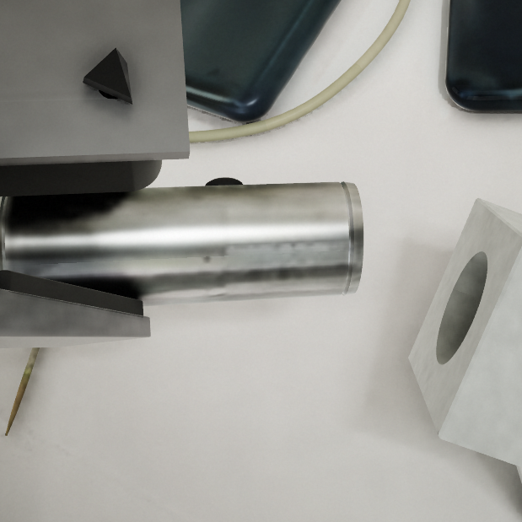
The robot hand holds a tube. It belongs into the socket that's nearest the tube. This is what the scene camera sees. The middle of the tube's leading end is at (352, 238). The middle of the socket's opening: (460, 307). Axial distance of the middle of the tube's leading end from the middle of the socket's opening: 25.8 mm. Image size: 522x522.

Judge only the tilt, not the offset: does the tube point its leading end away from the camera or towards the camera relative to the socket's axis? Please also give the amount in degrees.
Away, 5 deg
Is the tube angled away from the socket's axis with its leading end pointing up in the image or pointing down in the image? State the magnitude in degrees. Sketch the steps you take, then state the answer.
Leading end at (352, 238)
50 mm back along its center line: (102, 245)
If it were straight, that would be at (119, 153)
The difference has a component of 91.2 px down in the image
At about 5.06 px/mm, that's 91.2 / 5.06 = 18.0 mm
Its back end leans asin(18.0 / 50) = 21° that way, so its leading end points up in the image
Answer: Up, 21 deg
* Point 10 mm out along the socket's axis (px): (415, 291)
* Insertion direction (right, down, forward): [0.94, 0.34, 0.07]
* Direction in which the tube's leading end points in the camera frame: [0.99, -0.03, 0.14]
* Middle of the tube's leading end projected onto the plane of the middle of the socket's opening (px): (469, 281)
